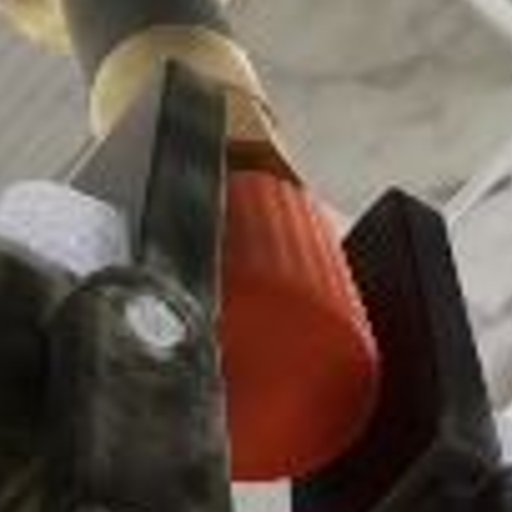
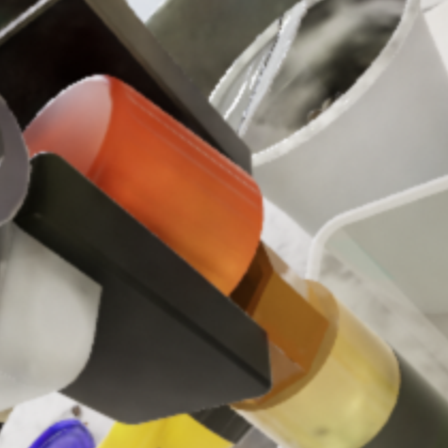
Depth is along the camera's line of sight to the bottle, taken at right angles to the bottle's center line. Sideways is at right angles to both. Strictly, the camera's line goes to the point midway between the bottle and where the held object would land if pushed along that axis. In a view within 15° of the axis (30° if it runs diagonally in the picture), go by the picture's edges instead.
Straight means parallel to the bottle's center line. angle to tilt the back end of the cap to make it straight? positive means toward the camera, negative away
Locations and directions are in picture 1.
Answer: -6°
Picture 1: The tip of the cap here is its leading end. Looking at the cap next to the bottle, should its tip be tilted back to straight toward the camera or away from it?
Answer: Its tip should be tilted back toward the camera.
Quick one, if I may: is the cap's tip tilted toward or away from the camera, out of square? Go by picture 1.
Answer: Away
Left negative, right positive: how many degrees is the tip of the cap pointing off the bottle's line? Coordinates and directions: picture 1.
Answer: 8°
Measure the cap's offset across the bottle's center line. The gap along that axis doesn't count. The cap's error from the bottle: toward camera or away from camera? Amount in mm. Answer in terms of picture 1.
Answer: Away from camera, 2 mm.
